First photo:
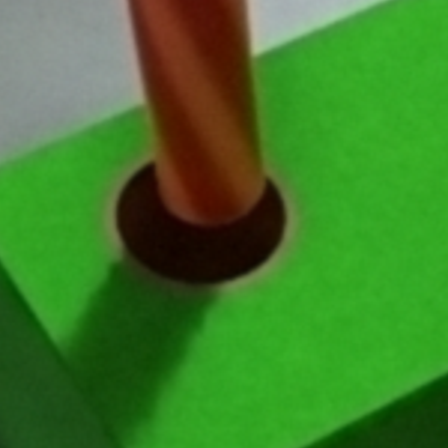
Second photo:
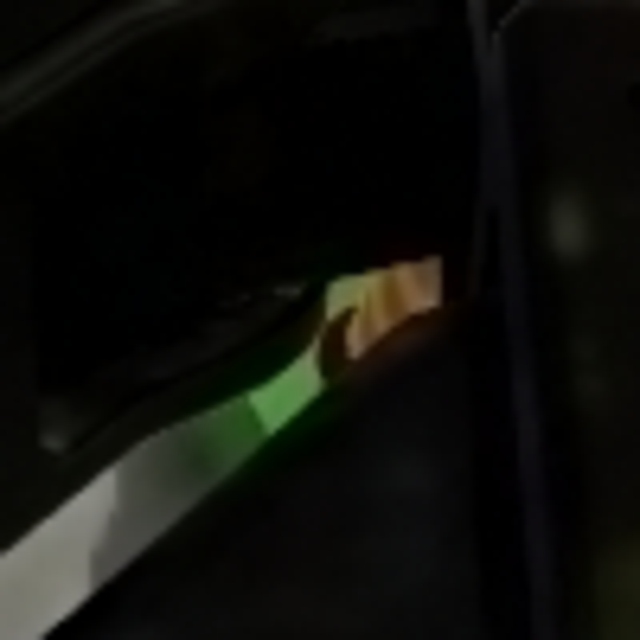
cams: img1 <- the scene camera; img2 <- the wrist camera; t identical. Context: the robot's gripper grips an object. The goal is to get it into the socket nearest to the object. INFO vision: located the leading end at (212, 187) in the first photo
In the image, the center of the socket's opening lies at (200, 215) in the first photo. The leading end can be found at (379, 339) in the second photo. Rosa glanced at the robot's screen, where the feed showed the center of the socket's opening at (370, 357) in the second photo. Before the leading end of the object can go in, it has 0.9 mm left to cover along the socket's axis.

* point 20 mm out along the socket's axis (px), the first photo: (208, 42)
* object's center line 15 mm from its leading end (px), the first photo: (194, 52)
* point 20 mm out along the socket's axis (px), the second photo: (407, 333)
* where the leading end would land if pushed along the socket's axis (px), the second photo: (378, 340)
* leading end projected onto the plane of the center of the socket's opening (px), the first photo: (212, 194)

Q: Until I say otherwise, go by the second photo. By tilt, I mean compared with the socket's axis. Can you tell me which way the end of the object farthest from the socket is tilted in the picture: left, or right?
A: Left

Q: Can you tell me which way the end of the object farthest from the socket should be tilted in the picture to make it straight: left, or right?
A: Right

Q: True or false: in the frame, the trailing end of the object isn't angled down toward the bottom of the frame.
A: True

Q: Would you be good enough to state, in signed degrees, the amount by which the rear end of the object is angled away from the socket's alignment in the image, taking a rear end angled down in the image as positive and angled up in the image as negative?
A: -3.8°

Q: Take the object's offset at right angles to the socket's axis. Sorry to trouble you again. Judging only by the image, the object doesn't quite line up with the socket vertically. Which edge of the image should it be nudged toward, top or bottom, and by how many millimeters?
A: Bottom, 2.1 mm

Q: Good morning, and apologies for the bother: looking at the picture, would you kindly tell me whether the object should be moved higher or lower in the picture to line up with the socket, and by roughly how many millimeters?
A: Lower, by 2.1 mm
